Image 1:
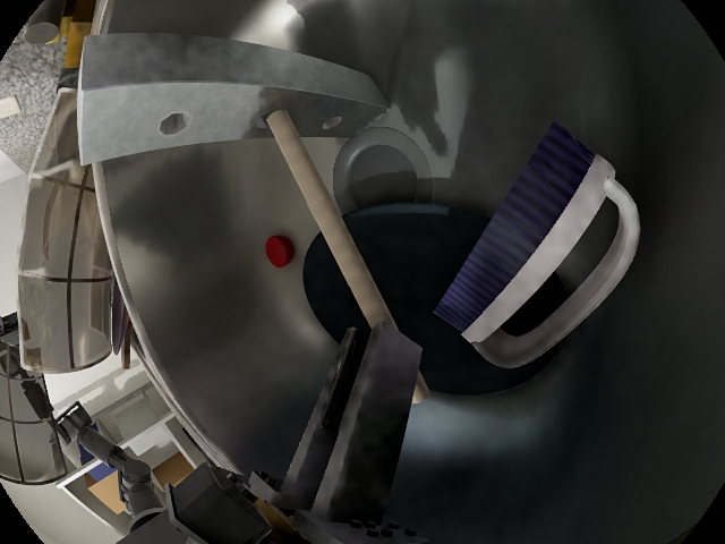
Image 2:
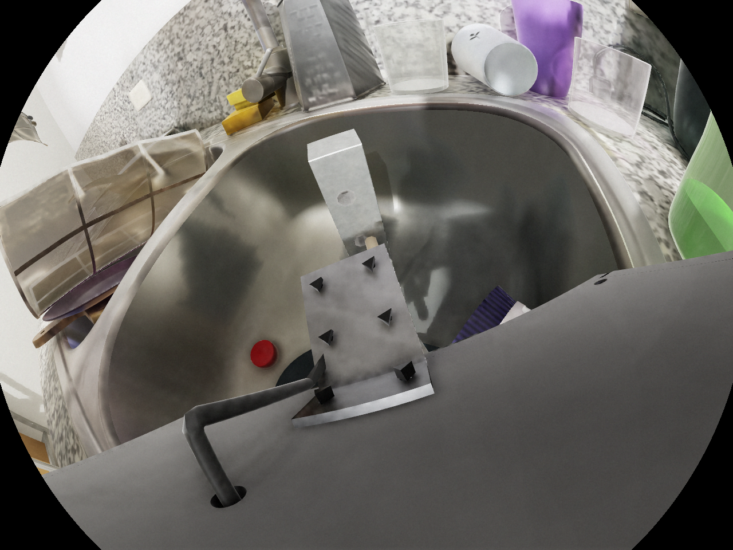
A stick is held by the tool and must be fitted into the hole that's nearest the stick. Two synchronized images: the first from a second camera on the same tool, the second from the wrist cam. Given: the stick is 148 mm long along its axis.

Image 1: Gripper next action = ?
Shift the stick 4 mm left and 7 mm away from the camera. Then guide it straight in.
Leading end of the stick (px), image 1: (277, 116)
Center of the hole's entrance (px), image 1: (268, 119)
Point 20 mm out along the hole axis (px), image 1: (283, 150)
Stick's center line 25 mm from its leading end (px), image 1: (297, 158)
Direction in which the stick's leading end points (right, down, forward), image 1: [-0.45, -0.89, -0.05]
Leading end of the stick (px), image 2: (370, 240)
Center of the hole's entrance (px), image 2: (361, 241)
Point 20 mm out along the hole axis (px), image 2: (365, 257)
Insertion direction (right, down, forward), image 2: [-0.20, -0.76, 0.62]
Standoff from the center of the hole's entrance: 5 mm
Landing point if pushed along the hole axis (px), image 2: (369, 236)
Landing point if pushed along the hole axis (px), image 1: (273, 109)
